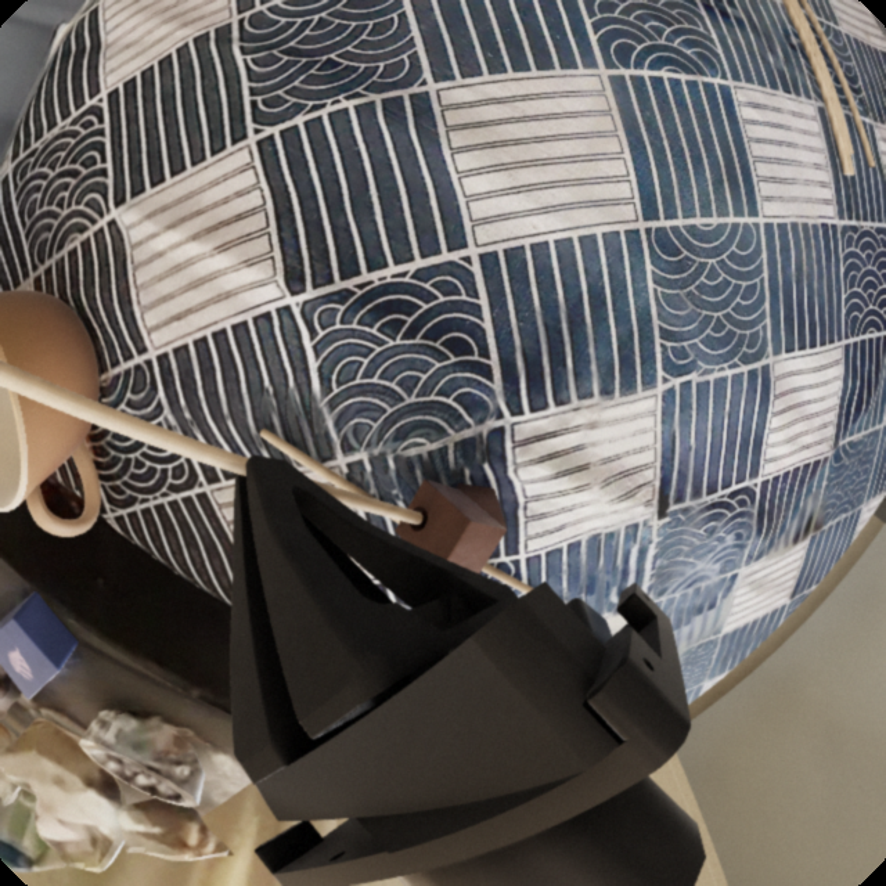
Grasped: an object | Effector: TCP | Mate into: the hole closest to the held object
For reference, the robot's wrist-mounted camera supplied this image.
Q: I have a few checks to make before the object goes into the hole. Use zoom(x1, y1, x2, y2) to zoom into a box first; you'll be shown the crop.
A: zoom(330, 460, 470, 600)
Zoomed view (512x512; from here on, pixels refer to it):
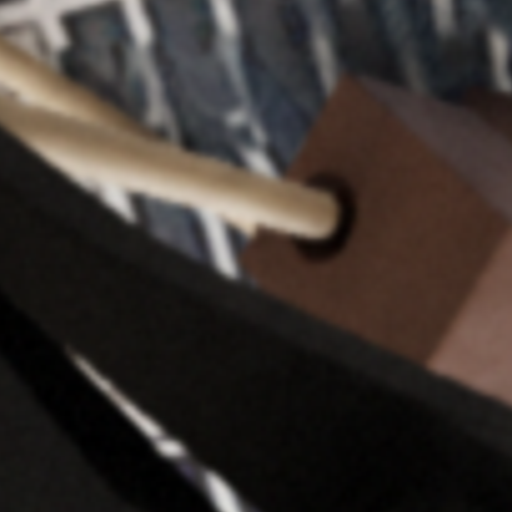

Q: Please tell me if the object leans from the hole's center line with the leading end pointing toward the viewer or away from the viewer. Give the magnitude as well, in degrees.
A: 7° away

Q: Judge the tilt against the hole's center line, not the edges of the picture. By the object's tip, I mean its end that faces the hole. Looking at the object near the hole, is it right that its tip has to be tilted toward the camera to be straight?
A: Yes

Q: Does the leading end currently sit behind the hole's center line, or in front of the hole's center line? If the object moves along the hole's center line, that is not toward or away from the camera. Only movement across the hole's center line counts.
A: In front

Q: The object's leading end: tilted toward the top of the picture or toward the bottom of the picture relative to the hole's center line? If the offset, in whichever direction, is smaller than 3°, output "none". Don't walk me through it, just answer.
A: none
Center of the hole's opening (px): x=322, y=216
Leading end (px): x=323, y=216
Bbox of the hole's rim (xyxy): [290, 170, 355, 263]
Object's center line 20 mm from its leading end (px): x=201, y=182
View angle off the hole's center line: 48°
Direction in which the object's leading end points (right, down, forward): [0.58, 0.31, 0.75]
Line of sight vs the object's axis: 41°
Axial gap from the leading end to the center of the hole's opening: 2.4 mm
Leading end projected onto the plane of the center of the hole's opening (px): x=338, y=219
